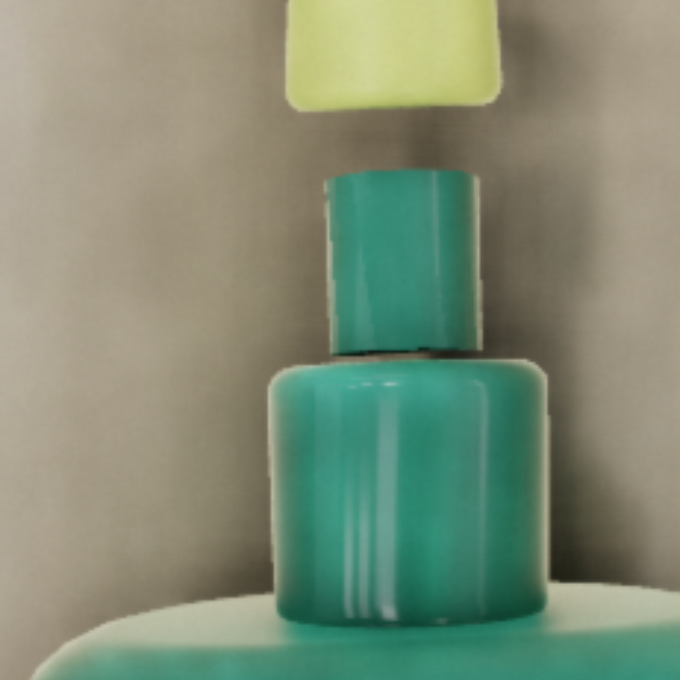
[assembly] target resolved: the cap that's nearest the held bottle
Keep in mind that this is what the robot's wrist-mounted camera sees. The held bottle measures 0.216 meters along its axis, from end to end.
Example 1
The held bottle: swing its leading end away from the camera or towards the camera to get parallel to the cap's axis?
Towards
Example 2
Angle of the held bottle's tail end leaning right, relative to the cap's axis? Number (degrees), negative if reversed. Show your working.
Leading end at [401, 179]
20 mm back along its center line: [410, 520]
If it were straight, that would be at [411, 509]
The difference has a component of 1.8 px left
At about 16.93 px/mm, that's 1.8 / 16.93 = 0.1 mm
Its tail end leans asin(0.1 / 20) = 0° that way
So: 0
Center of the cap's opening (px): [394, 106]
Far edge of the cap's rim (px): [394, 106]
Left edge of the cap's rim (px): [305, 110]
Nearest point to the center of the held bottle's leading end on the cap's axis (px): [396, 181]
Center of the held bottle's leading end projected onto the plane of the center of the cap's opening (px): [399, 106]
